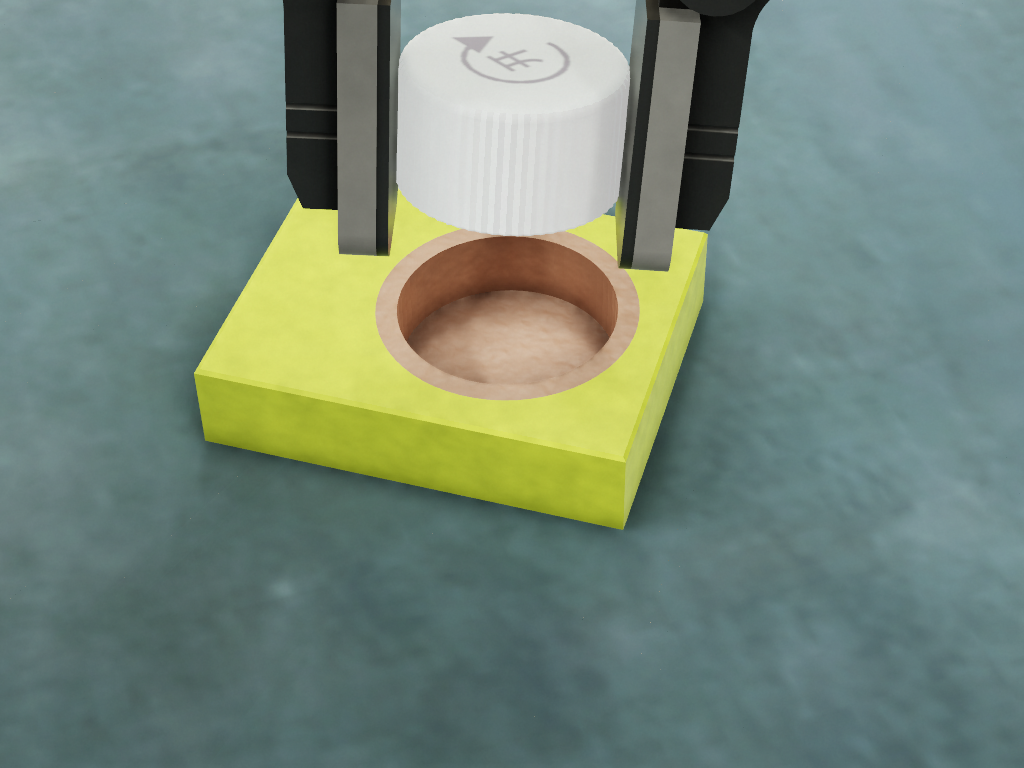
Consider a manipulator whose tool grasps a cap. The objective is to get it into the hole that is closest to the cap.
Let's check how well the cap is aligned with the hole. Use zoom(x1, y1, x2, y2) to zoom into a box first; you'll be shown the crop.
zoom(310, 0, 770, 460)
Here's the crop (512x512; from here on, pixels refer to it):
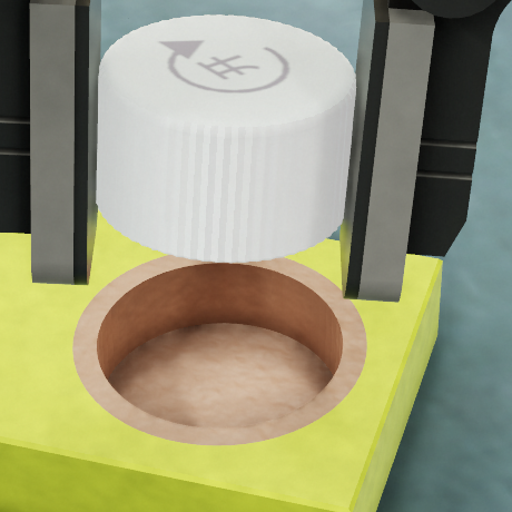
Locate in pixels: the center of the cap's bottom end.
(221, 199)
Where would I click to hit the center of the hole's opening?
(219, 342)
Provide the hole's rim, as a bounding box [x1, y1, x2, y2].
[96, 263, 342, 428]
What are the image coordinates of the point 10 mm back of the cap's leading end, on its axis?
(225, 128)
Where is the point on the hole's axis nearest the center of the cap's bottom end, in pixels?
(217, 199)
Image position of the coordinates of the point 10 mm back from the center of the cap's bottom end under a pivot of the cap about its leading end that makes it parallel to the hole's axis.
(220, 135)
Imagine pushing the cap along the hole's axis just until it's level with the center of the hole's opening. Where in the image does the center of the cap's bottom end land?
(223, 342)
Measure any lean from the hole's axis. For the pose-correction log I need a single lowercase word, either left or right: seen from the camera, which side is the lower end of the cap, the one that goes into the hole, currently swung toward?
left
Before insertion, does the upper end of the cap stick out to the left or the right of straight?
right
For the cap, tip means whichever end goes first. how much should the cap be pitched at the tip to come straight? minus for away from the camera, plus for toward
-9°
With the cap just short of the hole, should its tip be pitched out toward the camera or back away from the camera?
Back away from the camera
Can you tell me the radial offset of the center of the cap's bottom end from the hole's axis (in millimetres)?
0.5
